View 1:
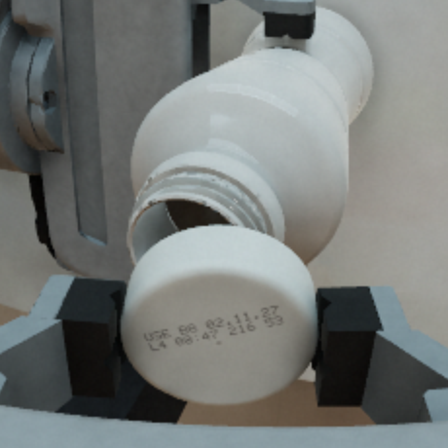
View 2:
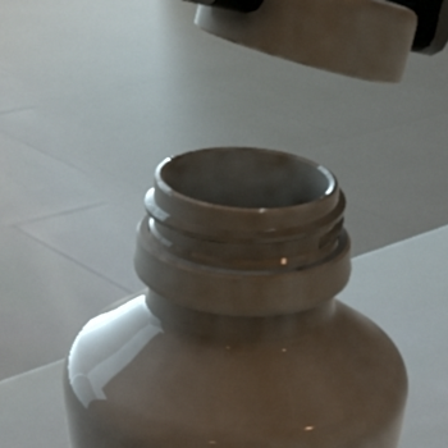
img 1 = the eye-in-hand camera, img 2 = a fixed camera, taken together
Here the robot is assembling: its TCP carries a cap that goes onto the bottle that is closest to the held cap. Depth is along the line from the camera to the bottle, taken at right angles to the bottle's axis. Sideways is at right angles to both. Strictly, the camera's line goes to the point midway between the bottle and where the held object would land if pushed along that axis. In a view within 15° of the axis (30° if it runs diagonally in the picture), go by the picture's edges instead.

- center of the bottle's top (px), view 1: (187, 255)
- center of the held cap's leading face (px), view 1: (221, 302)
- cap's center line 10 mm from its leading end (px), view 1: (219, 335)
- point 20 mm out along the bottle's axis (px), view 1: (155, 303)
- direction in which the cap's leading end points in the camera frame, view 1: [0.06, -0.39, 0.92]
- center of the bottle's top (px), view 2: (247, 176)
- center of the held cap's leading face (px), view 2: (298, 54)
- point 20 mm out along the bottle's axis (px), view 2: (252, 65)
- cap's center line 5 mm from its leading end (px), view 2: (305, 26)
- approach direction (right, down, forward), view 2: [-0.08, 0.87, 0.48]
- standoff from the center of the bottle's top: 19 mm
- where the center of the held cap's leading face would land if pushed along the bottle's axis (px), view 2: (291, 155)
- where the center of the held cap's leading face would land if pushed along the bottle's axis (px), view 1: (245, 254)

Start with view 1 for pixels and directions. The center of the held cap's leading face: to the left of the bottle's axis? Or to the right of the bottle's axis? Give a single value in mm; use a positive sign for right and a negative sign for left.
12

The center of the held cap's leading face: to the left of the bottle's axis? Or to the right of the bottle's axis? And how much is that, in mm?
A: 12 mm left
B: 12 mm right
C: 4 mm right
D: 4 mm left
B

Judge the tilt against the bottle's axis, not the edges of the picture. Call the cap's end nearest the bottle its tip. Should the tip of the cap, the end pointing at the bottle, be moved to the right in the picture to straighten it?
Yes

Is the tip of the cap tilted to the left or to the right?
The tip is tilted to the left.

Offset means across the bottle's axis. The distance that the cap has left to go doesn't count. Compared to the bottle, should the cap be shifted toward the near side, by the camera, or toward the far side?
Toward the far side, 9 mm.

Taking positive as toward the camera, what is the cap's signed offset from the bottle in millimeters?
+9 mm

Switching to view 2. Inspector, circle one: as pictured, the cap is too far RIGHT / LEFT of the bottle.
Right

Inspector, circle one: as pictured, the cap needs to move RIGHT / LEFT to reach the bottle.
Left

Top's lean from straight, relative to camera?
10° away from the camera.

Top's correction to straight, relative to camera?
10° toward the camera.
